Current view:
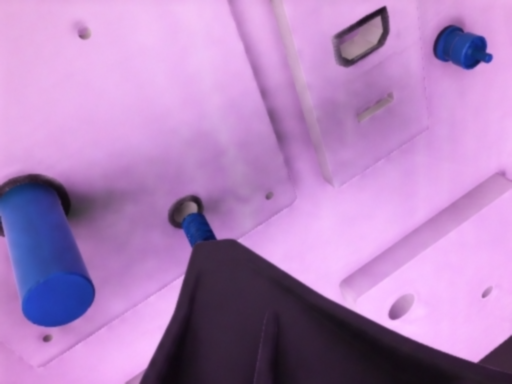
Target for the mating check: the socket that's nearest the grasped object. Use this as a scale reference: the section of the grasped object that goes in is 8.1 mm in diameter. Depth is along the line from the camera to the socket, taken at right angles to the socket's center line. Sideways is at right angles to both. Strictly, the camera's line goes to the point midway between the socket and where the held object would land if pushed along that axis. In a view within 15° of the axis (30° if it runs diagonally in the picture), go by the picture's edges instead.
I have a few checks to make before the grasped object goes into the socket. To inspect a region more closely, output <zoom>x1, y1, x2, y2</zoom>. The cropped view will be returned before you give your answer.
<zoom>120, 150, 220, 250</zoom>
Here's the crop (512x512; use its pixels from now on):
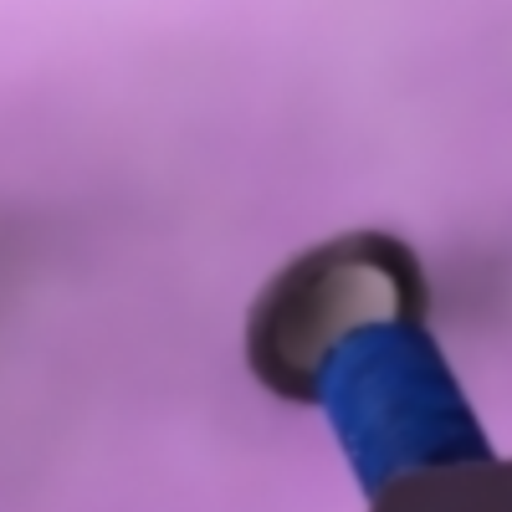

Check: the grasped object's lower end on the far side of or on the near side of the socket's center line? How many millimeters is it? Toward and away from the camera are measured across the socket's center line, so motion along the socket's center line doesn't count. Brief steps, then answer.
Leading end at (376, 368), socket at (338, 321)
Gap along the axis ≈ 8.5 mm
Pushed straight in, it lands at (326, 299)
Its miss has a component of 25.5 px to the near side
Scale that way ≈ 11.74 px/mm
Offset = 25.5 / 11.74 = 2.2 mm
So: near side, 2.2 mm

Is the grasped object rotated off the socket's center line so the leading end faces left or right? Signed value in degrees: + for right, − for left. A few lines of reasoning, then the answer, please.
Leading end at (376, 368)
10 mm back along its center line: (424, 463)
If it were straight, that would be at (441, 455)
The difference has a component of 17.8 px left
At about 16.72 px/mm, that's 17.8 / 16.72 = 1.1 mm
Its tail end leans asin(1.1 / 10) = 6° that way, so its leading end points right
So: 6
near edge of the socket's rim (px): (307, 279)
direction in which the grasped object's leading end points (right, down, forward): [-0.38, -0.53, 0.75]
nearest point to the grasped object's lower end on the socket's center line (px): (389, 390)
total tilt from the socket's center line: 6 degrees
